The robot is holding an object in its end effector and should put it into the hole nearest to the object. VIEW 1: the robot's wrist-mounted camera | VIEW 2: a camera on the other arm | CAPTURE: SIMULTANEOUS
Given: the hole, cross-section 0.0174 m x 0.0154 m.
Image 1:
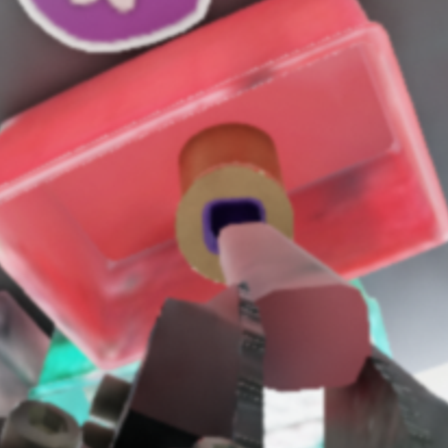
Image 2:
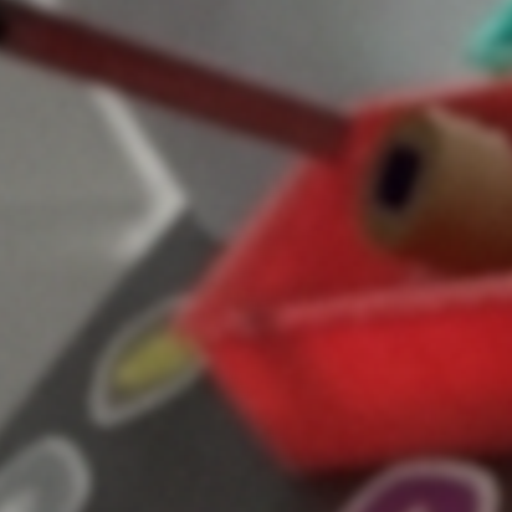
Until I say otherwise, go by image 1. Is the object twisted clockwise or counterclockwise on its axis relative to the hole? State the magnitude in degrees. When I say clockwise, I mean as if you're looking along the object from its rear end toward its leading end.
counterclockwise, 1°
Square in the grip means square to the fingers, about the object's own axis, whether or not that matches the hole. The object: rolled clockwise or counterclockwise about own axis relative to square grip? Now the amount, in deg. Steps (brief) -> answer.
Across its leading end, its midline runs from (219, 250) to (275, 245)
Square in the fingers, that would run from (221, 236) to (272, 258)
So it's rolled about 28° counterclockwise
So: counterclockwise, 28°
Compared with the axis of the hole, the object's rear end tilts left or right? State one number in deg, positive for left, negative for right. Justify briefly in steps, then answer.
Leading end at (247, 248)
50 mm back along its center line: (263, 270)
If it were straight, that would be at (247, 282)
The difference has a component of 16.0 px right
At about 4.41 px/mm, that's 16.0 / 4.41 = 3.6 mm
Its rear end leans asin(3.6 / 50) = 4° that way, so its leading end points left
So: -4
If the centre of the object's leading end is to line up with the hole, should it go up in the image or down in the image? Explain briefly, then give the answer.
Leading end at (247, 248), hole at (234, 226)
Gap along the axis ≈ 19.9 mm
Pushed straight in, it lands at (247, 238)
Its miss has a component of 12.0 px down in the image
Scale that way ≈ 3.14 px/mm
Offset = 12.0 / 3.14 = 3.8 mm
So: up
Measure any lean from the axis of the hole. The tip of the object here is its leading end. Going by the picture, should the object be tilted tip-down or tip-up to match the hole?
tip-up
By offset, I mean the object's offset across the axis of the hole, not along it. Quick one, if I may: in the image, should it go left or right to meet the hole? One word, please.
left
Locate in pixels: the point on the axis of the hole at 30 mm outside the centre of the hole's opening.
(232, 240)
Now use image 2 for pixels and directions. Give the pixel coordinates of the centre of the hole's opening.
(398, 177)
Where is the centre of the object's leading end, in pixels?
(338, 136)
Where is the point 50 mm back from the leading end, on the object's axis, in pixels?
(174, 81)
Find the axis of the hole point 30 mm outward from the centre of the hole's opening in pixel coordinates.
(308, 142)
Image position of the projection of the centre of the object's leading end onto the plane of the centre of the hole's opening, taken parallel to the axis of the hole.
(396, 159)
